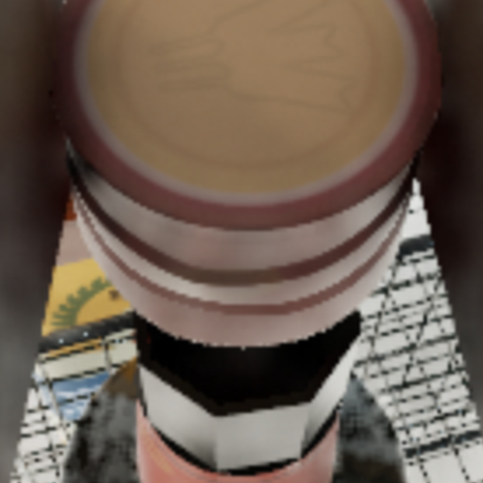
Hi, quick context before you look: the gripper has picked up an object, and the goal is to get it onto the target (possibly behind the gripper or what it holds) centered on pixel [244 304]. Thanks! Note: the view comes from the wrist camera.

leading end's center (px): (242, 204)
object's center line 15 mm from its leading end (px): (243, 119)
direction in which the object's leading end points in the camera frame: [-0.01, 0.44, 0.90]
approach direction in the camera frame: [-0.02, 0.45, 0.89]
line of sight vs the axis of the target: 25°
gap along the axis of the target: 18.3 mm
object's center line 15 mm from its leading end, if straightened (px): (245, 118)
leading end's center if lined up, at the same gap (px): (247, 226)

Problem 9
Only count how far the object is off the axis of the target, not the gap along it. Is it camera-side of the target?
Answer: No.

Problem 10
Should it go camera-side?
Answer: Yes.

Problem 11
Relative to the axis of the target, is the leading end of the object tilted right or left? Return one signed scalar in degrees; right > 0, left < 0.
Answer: 0
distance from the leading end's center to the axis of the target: 2.6 mm
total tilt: 1°
